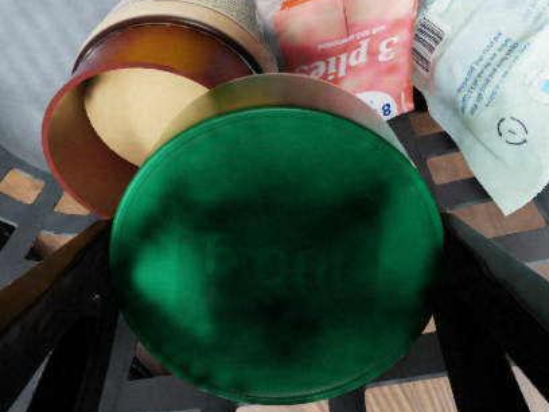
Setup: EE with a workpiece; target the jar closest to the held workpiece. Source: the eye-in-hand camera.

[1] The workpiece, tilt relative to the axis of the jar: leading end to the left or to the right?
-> right
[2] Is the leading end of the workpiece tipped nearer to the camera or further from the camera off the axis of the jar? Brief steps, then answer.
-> Leading end at (278, 203)
20 mm back along its center line: (277, 255)
If it were straight, that would be at (275, 276)
The difference has a component of 17.9 px nearer to the camera
At about 3.28 px/mm, that's 17.9 / 3.28 = 5.5 mm
Its tail end leans asin(5.5 / 20) = 16° that way, so its leading end points further from the camera
Answer: further
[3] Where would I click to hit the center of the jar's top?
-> (152, 157)
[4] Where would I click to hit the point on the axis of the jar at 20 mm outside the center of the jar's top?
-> (127, 215)
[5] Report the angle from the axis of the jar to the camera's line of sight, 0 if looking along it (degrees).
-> 44°
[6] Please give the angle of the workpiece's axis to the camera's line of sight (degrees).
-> 30°
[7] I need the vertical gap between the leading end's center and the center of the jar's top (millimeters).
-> 11.7 mm
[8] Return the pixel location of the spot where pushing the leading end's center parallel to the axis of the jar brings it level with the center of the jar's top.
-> (279, 170)
